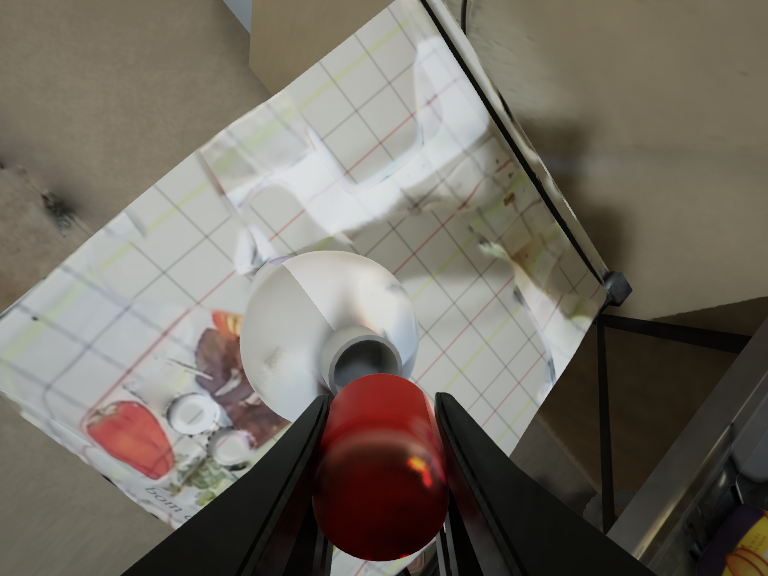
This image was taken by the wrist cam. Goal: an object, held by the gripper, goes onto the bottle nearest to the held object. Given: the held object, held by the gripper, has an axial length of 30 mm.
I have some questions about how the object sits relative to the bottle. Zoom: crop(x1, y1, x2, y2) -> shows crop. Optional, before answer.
crop(220, 230, 540, 550)
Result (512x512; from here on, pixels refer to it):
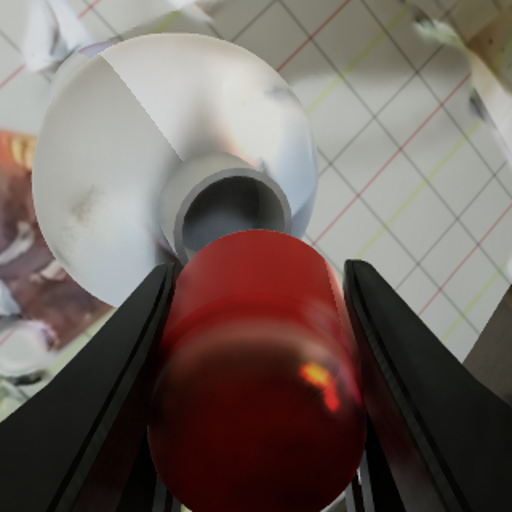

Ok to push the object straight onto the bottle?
Not yet. Tilt the object's tail end 19.4 degrees to the right and 3.8 degrees toward the top of the picture, pivoting on its leading end. Shift the object 9.7 mm toward the top of the picture. Then guide it straight on.

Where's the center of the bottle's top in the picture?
[235, 228]

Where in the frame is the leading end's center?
[257, 307]

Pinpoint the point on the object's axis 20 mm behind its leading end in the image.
[258, 387]

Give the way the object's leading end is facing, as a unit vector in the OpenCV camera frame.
[-0.01, -0.16, 0.99]

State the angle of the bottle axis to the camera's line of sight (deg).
25.0

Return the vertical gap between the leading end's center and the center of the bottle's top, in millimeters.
11.7

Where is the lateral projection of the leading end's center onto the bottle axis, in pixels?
[256, 250]

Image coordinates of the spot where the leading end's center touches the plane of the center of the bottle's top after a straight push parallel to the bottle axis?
[236, 279]
